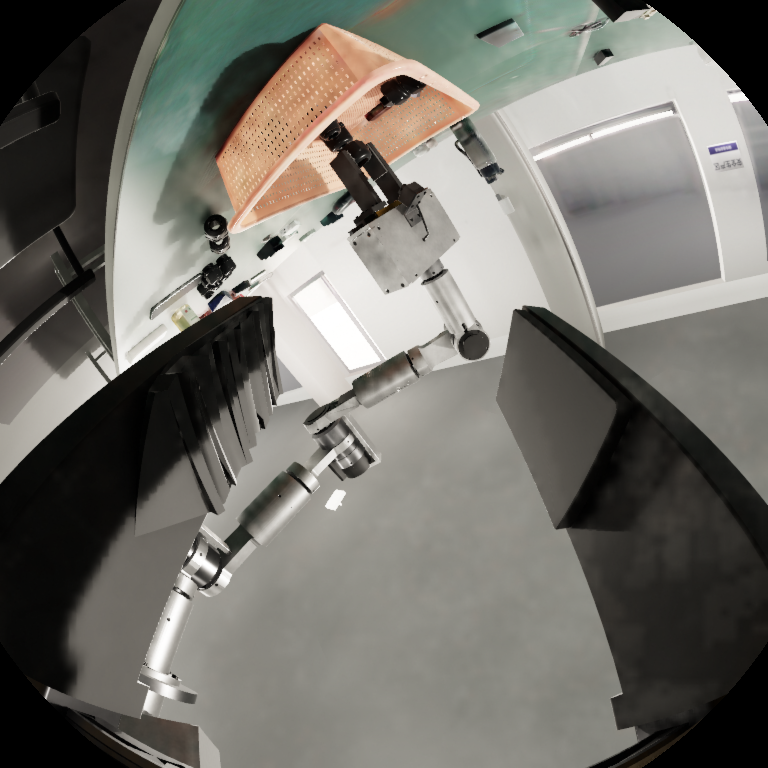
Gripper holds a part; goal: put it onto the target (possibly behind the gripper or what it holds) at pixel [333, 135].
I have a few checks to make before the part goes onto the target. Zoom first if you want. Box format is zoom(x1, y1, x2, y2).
zoom(280, 90, 380, 190)
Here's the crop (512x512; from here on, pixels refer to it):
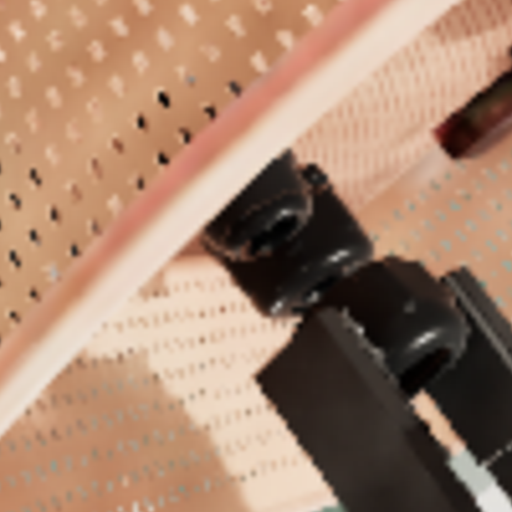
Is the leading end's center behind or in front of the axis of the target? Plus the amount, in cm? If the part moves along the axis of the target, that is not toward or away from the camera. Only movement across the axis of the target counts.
Hard to tell from this view: probably between 1.40 cm in front and 0.40 cm behind. A closer look or another angle would help.
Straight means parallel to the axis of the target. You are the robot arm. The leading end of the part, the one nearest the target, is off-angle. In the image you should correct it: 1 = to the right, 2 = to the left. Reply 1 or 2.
1
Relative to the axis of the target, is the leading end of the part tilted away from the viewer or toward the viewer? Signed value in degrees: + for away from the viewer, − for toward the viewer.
5
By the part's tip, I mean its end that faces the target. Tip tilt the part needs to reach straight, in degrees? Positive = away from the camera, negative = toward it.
-5°
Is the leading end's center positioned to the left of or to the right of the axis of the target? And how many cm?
0.28 cm right
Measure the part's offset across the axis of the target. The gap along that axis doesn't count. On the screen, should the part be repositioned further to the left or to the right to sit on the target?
It should be repositioned further to the left.
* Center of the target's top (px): (275, 234)
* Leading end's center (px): (346, 308)
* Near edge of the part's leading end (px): (329, 287)
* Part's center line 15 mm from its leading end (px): (386, 347)
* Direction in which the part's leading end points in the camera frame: [-0.64, -0.72, -0.27]
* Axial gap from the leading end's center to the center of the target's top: 2.81 cm
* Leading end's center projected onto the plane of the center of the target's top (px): (283, 226)
